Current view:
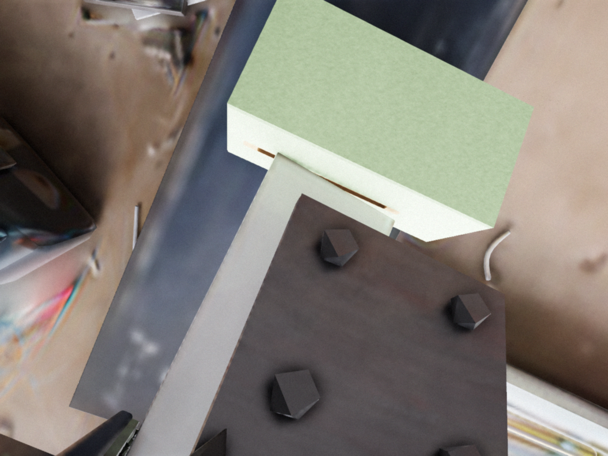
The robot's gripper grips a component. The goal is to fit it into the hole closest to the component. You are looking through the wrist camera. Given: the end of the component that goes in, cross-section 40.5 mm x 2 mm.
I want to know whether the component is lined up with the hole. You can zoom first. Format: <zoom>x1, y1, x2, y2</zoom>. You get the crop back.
<zoom>210, 40, 510, 340</zoom>
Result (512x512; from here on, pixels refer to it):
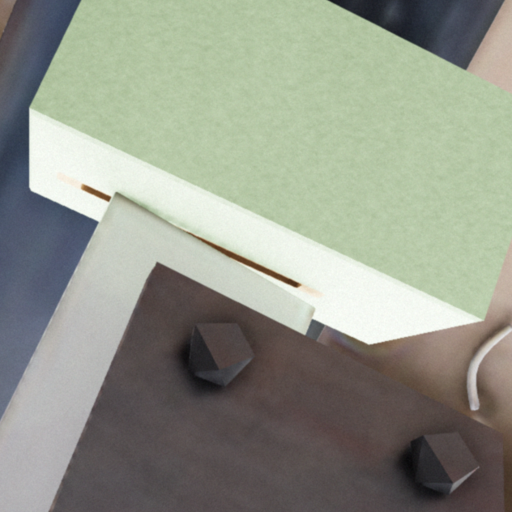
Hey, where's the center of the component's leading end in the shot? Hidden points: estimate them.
(218, 248)
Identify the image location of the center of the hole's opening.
(192, 237)
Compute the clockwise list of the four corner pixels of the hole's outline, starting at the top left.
(81, 183), (303, 284), (296, 288), (80, 189)
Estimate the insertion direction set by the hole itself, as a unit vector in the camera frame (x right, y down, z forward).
[0.38, -0.91, 0.18]
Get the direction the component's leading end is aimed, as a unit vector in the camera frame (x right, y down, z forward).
[0.40, -0.89, 0.23]
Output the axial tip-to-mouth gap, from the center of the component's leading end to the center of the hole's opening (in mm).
1
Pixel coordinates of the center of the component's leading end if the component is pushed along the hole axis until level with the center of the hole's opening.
(220, 244)
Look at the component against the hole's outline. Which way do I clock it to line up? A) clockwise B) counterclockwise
B
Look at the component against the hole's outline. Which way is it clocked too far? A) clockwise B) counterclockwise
A
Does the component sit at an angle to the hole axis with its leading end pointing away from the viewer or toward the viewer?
away
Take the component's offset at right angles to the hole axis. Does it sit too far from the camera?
No.
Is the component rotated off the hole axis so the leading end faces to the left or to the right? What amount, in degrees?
1° right
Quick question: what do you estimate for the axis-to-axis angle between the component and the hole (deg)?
3
